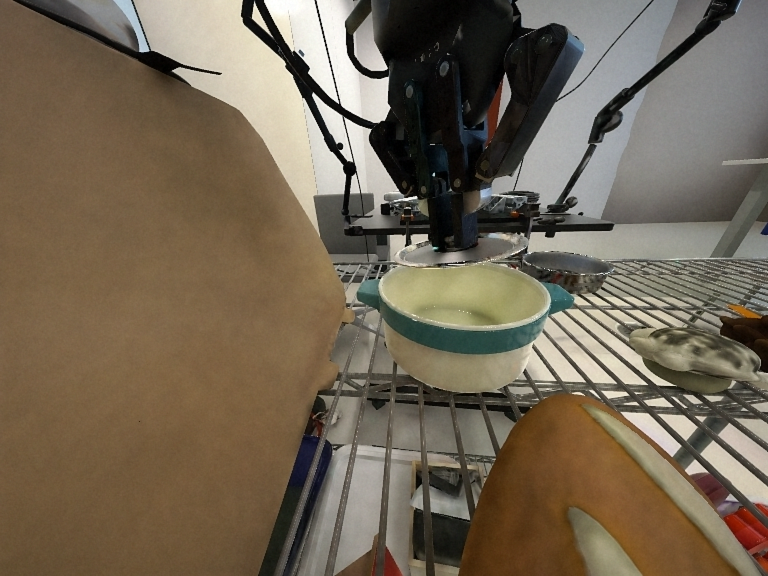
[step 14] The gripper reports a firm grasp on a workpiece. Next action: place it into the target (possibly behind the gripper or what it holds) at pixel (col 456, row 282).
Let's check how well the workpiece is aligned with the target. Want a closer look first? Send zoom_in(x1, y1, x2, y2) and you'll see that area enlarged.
zoom_in(280, 120, 580, 420)
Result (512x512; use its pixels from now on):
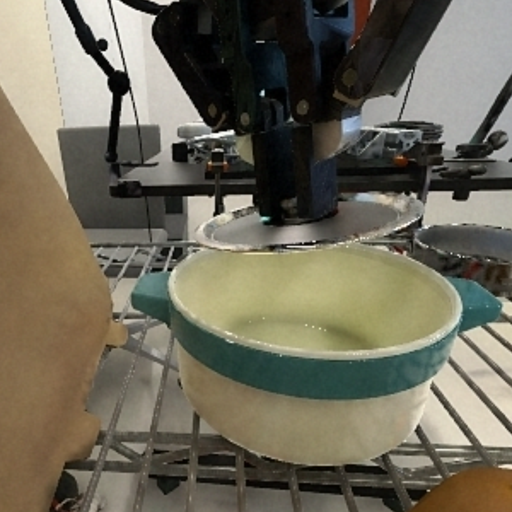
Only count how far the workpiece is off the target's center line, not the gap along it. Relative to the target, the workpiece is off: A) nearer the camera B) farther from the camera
B
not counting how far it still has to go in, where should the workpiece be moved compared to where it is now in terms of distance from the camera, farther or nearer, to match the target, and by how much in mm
nearer, 9.2 mm
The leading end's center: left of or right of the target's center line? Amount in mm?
3.1 mm left
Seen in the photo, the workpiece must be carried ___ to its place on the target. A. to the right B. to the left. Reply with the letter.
A
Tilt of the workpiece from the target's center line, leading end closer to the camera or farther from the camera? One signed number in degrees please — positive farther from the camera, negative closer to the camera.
-2
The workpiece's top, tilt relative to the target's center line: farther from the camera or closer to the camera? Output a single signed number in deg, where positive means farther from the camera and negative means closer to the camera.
2
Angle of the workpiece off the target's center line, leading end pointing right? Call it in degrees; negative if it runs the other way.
9
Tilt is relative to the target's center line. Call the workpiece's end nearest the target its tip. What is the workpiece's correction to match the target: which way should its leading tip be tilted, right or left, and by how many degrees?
Left, 9 degrees
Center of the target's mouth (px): [300, 276]
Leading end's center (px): [298, 224]
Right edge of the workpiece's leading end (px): [403, 213]
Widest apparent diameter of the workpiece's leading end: 199 px
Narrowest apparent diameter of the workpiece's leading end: 48 px
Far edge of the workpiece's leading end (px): [301, 205]
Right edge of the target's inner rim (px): [449, 288]
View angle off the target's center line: 66°
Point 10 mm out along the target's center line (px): [302, 256]
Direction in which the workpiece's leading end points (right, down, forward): [0.19, 0.92, 0.35]
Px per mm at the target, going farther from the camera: 0.9
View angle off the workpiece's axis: 76°
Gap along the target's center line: 22.4 mm
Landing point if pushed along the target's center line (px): [294, 268]
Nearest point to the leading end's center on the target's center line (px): [305, 230]
